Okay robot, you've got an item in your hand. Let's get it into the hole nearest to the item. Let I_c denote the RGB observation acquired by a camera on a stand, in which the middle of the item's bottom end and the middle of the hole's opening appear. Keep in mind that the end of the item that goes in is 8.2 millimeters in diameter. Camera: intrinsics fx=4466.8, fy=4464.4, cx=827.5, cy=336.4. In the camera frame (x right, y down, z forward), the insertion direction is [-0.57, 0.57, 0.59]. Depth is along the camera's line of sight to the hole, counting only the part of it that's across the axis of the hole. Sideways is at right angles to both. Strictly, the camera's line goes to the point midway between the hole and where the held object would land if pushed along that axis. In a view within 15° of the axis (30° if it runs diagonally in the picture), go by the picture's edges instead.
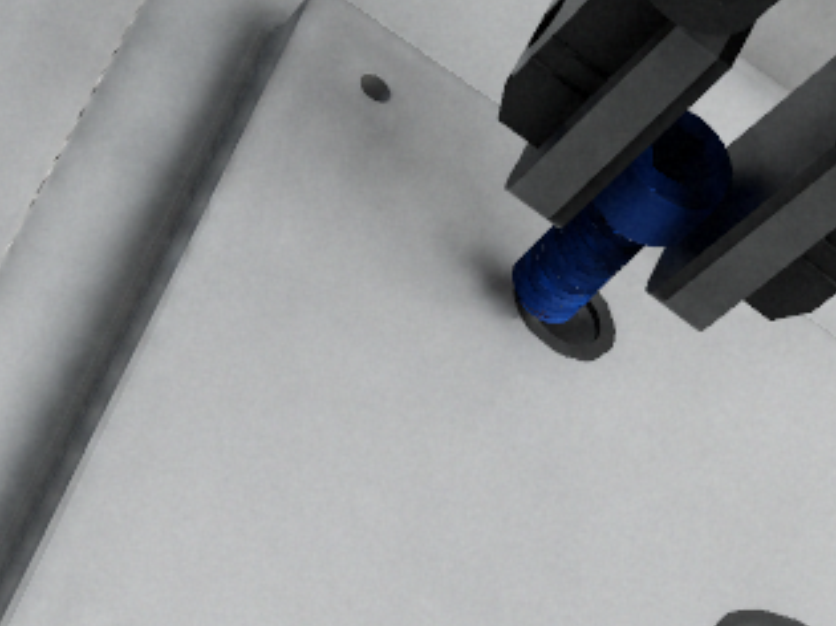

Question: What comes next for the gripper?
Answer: Tilt the item's top 8° further from the camera, pivoting on its bottom. Move the item 0.0033 m to the right and 0.0052 m further from the camera. Then slide it straight in.

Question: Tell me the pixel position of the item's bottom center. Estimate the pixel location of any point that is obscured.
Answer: (543, 289)

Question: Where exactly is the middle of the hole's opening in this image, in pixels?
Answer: (565, 311)

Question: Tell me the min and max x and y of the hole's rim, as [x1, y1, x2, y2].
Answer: [530, 277, 600, 345]

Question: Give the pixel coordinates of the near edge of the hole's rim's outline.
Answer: (547, 330)

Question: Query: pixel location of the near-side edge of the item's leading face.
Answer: (523, 310)

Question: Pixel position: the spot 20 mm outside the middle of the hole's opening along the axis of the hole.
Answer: (669, 201)

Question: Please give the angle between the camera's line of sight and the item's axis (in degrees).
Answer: 44°

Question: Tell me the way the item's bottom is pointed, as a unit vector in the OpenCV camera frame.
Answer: [-0.54, 0.48, 0.69]

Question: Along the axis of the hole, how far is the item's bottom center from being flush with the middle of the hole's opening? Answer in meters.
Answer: 0.0042 m

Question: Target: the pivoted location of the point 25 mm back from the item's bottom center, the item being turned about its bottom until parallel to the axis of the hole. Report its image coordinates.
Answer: (674, 149)

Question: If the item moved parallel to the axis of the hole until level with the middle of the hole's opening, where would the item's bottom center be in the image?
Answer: (522, 312)

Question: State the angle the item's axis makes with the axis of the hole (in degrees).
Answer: 8°
